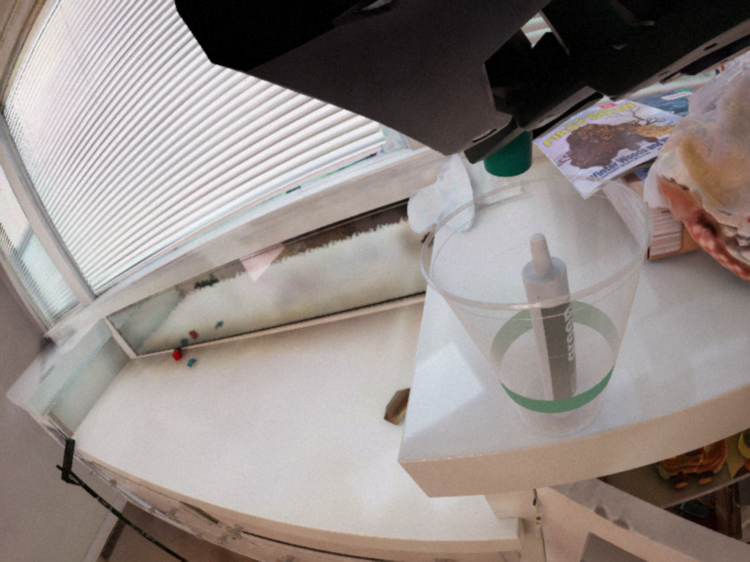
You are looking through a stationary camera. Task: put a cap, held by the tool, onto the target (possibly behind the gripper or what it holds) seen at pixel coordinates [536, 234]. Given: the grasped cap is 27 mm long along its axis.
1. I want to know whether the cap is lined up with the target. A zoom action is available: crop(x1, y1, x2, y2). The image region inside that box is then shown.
crop(440, 120, 600, 280)
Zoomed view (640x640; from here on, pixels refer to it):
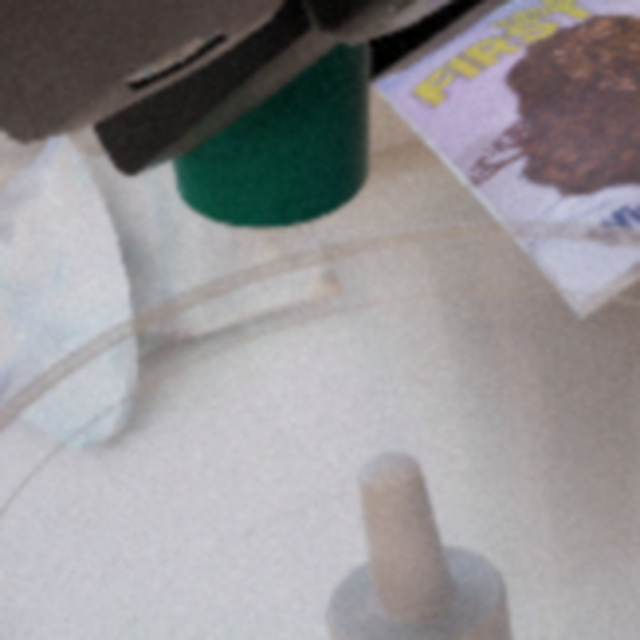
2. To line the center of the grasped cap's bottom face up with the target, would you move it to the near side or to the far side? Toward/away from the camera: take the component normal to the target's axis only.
near side
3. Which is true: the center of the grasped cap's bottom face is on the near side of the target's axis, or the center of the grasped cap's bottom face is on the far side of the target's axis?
far side
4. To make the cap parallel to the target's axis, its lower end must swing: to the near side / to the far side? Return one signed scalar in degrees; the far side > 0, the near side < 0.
-12
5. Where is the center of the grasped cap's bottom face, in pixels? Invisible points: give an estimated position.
x=274, y=176
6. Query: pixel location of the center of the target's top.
x=385, y=457
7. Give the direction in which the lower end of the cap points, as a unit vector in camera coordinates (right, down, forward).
[0.28, 0.67, 0.68]
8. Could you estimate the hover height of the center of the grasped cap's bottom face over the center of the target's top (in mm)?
26.4 mm
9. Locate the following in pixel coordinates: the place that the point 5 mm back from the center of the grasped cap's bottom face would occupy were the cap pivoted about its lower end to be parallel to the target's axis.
x=257, y=122
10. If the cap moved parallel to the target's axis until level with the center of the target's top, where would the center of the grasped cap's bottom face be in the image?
x=347, y=441
